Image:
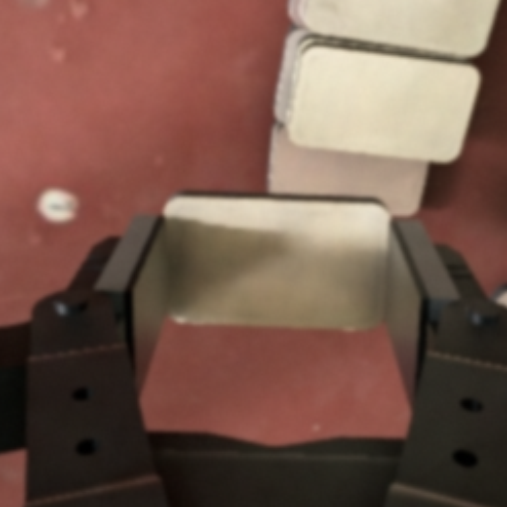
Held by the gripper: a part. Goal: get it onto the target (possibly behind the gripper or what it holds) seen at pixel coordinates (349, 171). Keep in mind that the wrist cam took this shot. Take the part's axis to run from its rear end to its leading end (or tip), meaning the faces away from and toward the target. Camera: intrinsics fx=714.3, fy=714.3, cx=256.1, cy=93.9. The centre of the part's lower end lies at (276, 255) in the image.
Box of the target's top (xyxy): [267, 122, 435, 218]
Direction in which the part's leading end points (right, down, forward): [0.03, -0.19, 0.98]
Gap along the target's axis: 63.0 mm
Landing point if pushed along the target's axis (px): (263, 132)
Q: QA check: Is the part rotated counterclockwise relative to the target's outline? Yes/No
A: Yes
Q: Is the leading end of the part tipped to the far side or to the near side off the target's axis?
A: Far side
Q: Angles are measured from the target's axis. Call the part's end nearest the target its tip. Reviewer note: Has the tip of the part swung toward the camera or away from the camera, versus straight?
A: The tip has swung 11° away from the camera.
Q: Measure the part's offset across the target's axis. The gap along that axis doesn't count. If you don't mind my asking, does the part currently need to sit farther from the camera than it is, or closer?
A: farther
